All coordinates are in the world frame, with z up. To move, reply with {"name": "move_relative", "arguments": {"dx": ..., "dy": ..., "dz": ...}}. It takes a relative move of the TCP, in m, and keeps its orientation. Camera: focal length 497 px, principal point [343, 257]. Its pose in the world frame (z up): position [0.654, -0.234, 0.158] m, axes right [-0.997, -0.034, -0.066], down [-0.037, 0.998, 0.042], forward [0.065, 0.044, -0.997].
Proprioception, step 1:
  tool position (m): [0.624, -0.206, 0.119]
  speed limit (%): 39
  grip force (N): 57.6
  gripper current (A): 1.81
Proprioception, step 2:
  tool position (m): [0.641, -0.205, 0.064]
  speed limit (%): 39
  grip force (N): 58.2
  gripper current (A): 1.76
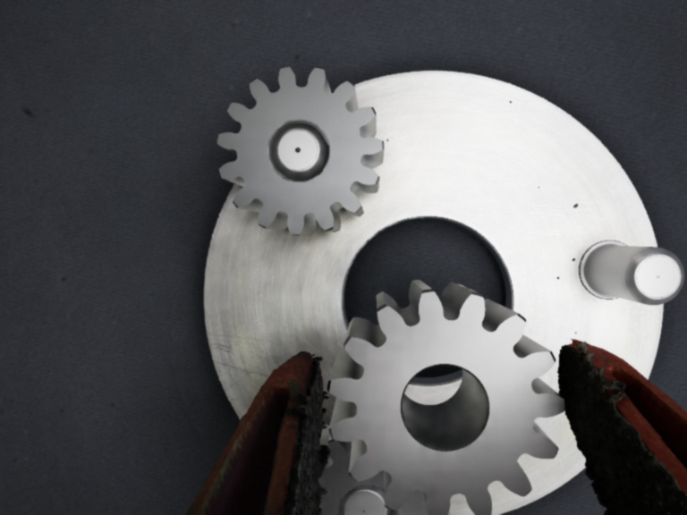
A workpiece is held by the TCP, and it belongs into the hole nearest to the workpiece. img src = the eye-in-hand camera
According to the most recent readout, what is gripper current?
1.76 A
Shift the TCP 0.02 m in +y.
{"name": "move_relative", "arguments": {"dx": 0.000, "dy": 0.020, "dz": 0.000}}
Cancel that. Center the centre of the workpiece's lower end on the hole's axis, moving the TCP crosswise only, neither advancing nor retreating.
{"name": "move_relative", "arguments": {"dx": -0.003, "dy": -0.011, "dz": 0.000}}
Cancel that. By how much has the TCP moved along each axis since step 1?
[0.017, 0.001, -0.055]
